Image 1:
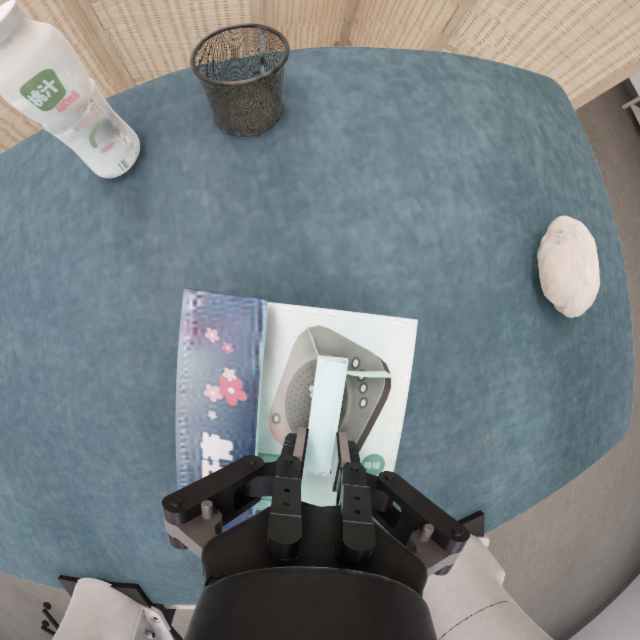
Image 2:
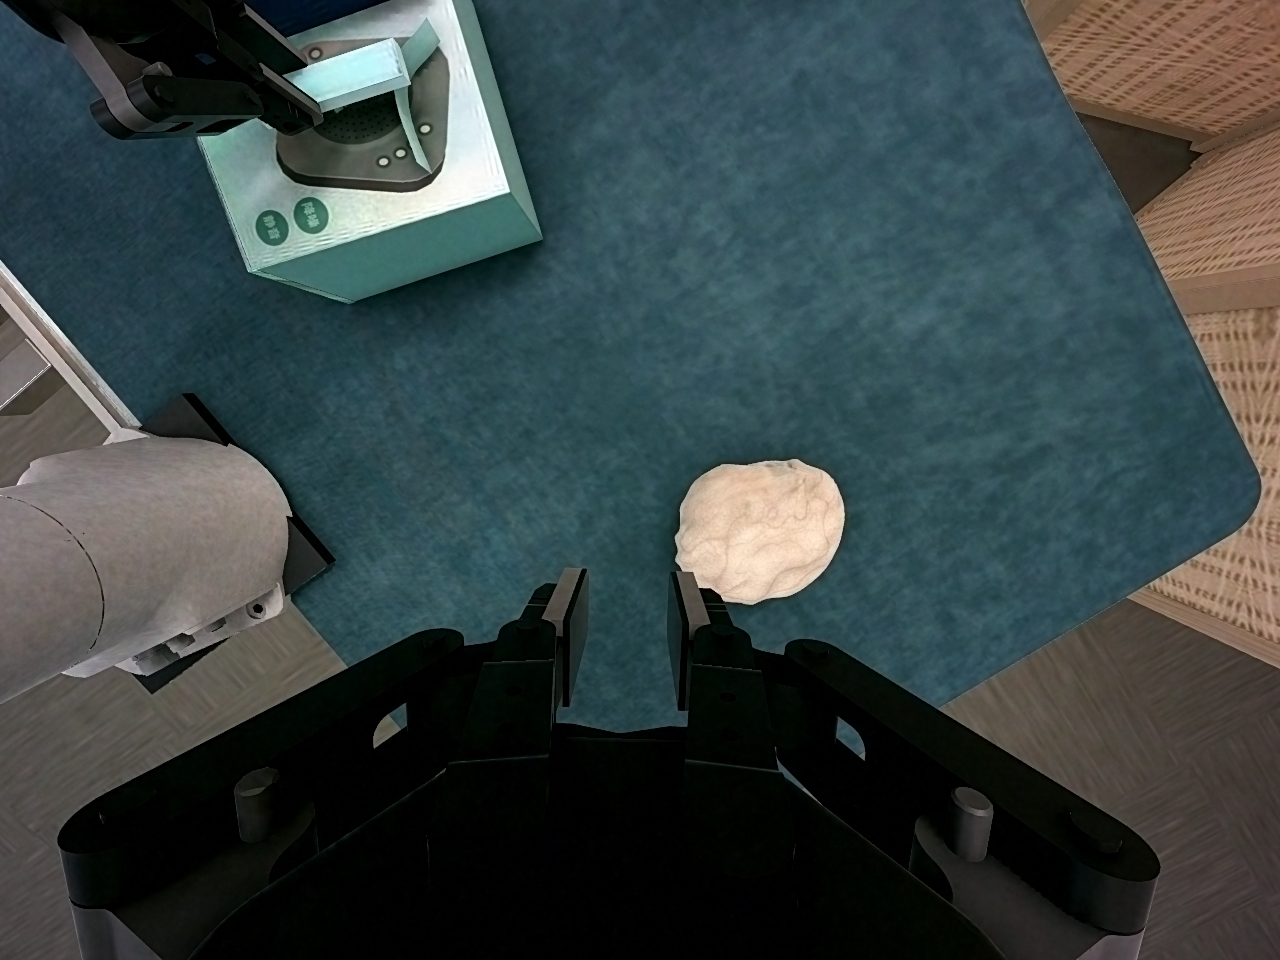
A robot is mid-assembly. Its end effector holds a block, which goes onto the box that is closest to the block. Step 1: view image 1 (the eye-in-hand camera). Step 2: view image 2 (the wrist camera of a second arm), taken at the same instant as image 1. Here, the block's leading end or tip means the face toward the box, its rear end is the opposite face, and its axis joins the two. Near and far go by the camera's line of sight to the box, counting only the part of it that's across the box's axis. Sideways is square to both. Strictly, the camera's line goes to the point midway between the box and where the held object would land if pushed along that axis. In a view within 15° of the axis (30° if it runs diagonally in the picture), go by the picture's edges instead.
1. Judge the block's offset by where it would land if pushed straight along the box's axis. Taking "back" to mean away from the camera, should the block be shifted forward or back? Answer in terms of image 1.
back
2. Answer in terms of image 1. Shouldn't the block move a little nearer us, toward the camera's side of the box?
No
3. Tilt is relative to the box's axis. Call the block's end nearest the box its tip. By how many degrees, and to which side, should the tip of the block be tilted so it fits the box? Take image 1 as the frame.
6.6° to the left
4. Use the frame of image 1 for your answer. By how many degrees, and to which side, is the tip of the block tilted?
6.6° to the right
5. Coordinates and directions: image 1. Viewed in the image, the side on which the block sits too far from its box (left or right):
Left
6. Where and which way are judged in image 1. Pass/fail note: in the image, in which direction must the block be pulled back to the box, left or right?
Right
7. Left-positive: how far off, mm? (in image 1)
3.1 mm
